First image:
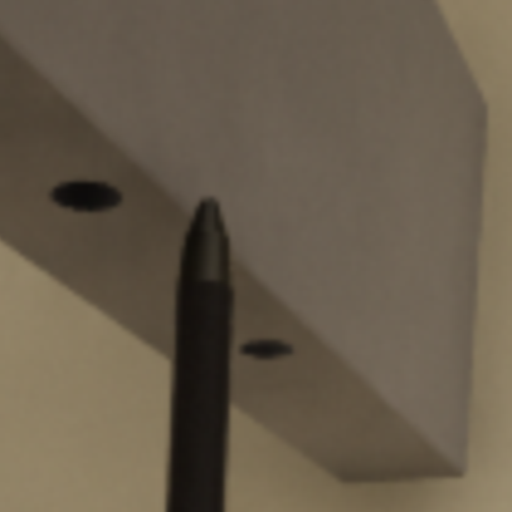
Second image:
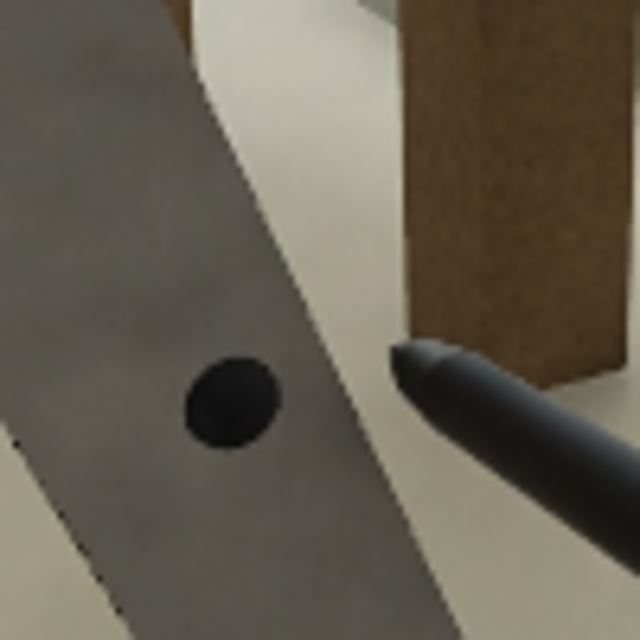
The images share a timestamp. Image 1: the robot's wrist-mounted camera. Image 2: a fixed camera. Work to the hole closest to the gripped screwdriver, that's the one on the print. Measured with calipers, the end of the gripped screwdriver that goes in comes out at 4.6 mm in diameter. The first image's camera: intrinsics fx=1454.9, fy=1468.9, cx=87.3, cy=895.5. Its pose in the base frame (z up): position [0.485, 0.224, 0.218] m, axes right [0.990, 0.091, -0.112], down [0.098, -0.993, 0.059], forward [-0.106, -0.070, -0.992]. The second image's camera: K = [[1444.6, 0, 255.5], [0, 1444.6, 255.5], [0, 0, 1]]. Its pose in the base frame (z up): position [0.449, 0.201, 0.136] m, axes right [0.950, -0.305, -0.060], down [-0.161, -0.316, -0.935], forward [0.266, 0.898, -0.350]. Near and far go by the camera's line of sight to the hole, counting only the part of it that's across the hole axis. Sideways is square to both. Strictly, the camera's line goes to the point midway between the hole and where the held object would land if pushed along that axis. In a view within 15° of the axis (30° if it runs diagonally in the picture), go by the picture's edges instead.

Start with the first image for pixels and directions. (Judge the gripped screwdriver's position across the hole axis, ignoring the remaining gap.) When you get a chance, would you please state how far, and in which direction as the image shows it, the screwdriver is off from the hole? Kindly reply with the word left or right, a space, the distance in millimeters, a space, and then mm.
right 9.6 mm

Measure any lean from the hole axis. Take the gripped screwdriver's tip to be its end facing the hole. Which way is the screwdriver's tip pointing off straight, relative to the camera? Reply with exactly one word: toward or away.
away

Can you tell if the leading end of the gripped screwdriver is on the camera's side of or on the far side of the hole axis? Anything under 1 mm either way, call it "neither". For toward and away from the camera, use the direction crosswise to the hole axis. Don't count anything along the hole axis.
camera's side

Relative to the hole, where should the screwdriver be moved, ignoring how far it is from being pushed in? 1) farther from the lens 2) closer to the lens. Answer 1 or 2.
1

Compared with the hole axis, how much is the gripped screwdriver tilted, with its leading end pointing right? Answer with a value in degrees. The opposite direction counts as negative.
0
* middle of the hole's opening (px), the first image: [86, 196]
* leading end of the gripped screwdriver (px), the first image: [208, 202]
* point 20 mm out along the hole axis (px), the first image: [74, 456]
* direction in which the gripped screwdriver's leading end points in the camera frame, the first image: [0.05, -1.00, 0.02]
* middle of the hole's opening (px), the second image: [232, 404]
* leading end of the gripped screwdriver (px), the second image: [398, 354]
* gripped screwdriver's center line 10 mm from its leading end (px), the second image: [485, 411]
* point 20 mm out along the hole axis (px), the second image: [387, 588]
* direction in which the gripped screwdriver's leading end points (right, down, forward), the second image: [-0.35, -0.23, 0.91]
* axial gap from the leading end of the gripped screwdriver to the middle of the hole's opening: 1.0 mm
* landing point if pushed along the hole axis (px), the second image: [391, 347]
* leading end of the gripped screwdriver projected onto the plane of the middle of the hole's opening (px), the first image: [209, 189]

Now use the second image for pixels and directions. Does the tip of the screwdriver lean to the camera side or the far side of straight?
It leans to the far side, by 3°.

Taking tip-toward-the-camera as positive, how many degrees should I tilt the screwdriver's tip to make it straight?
3 degrees
